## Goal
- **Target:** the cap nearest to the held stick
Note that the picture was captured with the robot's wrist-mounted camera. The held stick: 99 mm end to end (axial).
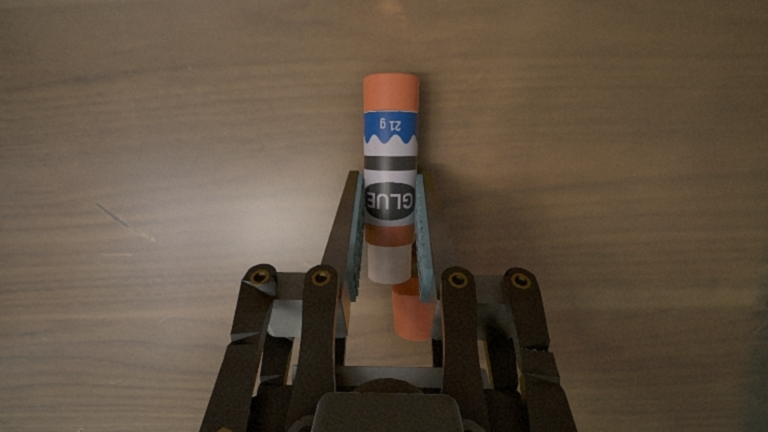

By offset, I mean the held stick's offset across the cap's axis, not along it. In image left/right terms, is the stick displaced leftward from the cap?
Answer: Yes

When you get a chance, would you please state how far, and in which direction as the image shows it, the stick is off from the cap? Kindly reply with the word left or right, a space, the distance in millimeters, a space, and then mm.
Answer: left 13.8 mm

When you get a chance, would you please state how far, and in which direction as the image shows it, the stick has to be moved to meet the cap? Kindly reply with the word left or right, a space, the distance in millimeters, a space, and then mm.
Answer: right 13.8 mm

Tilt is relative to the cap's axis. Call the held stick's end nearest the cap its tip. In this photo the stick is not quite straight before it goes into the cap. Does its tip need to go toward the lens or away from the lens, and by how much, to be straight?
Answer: Toward the lens, 3°

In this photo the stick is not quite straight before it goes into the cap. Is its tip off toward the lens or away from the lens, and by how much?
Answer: Away from the lens, 3°

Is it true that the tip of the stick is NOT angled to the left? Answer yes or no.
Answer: no
